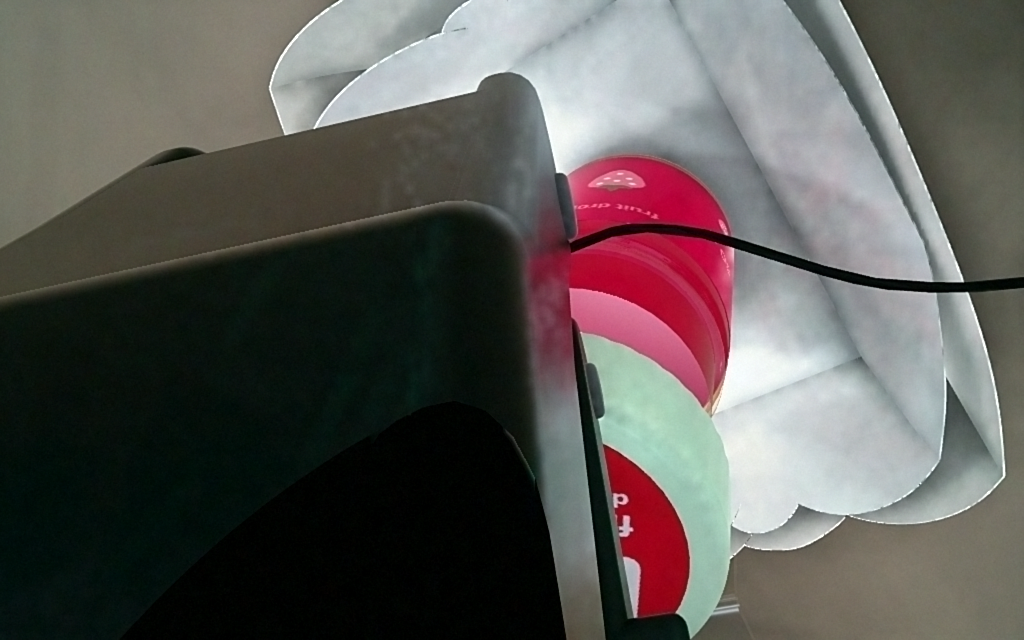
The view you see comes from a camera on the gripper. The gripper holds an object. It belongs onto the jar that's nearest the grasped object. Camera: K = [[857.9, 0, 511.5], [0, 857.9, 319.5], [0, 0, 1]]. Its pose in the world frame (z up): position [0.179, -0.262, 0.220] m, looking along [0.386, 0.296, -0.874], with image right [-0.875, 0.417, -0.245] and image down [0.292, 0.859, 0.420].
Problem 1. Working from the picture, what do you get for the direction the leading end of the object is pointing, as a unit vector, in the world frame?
[0.02, -0.02, -1.00]
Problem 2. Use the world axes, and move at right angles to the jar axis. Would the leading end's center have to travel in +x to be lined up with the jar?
no
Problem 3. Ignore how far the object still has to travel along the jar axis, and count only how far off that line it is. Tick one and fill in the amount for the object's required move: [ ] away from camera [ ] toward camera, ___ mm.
Toward camera, 3 mm
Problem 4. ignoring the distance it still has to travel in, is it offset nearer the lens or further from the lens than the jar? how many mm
further from the lens, 3 mm
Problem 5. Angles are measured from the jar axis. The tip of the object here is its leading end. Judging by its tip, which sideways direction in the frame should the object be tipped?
Right
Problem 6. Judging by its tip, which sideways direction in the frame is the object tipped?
Left
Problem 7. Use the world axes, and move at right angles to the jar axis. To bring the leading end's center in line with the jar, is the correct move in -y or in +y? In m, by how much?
-y, 0.002 m
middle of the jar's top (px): (576, 408)
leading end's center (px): (556, 477)
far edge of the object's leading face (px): (516, 593)
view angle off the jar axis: 33°
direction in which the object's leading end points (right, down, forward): [0.22, -0.43, 0.87]
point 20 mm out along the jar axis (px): (554, 472)
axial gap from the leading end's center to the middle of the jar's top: 0.017 m
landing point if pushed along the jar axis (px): (576, 421)
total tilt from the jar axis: 2°
